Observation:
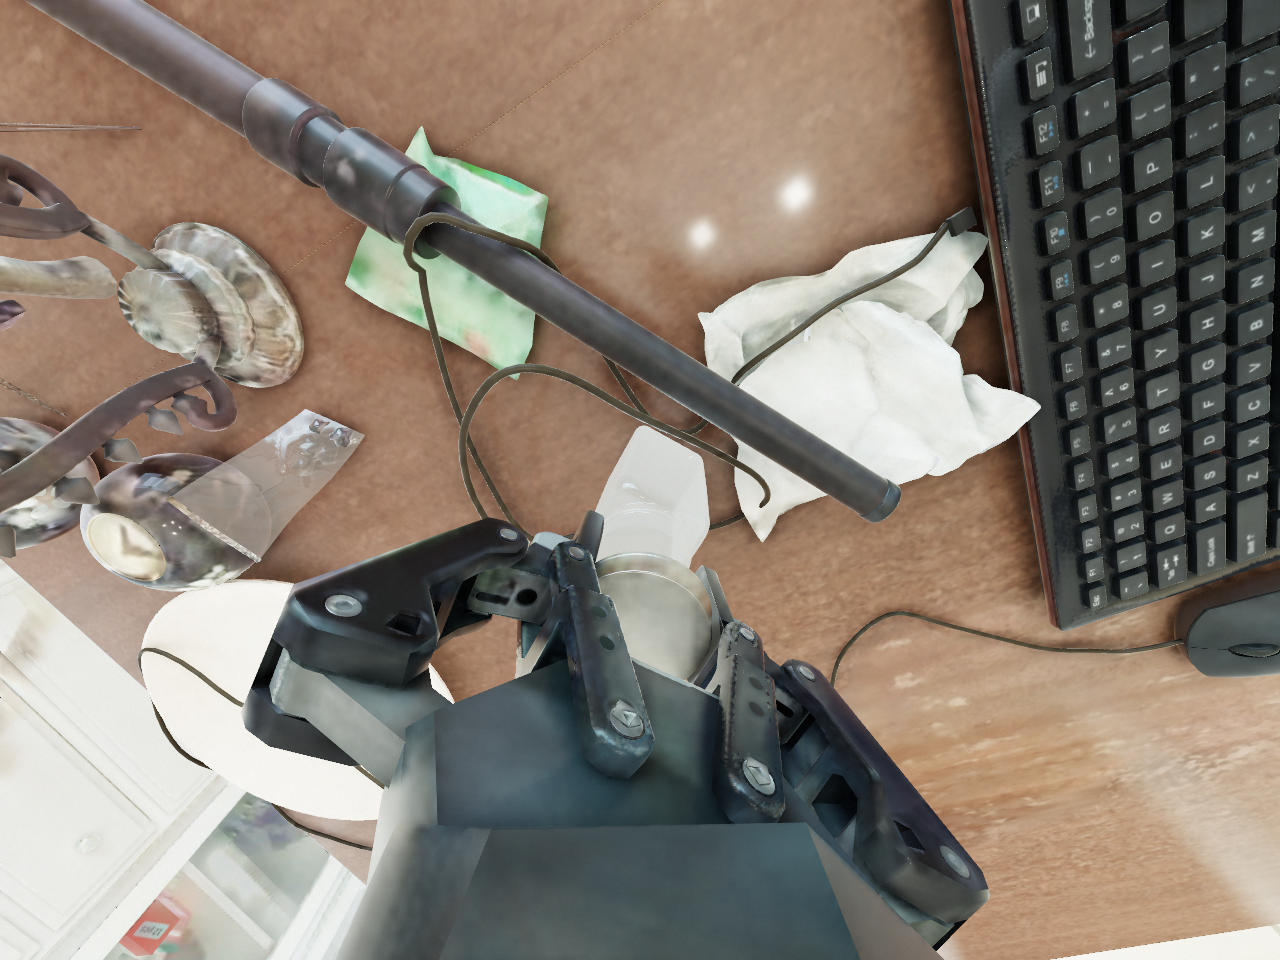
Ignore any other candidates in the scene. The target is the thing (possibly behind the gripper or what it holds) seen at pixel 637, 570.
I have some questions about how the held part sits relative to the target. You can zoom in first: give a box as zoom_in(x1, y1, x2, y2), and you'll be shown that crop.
zoom_in(500, 490, 750, 740)
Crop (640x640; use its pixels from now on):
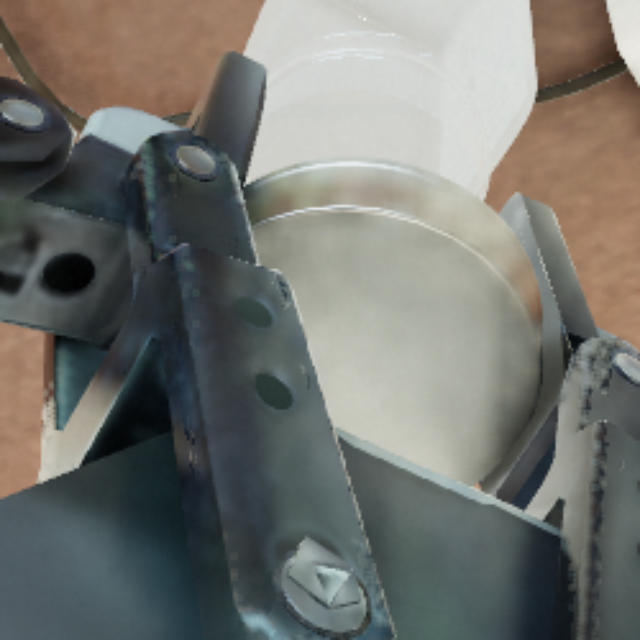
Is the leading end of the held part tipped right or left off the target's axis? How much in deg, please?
left, 0.9°
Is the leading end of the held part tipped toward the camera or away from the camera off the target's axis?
away
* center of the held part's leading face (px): [355, 315]
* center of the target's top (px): [352, 205]
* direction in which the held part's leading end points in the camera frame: [0.05, -0.35, 0.94]
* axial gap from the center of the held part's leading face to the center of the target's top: 2.37 cm
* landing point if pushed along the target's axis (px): [368, 208]
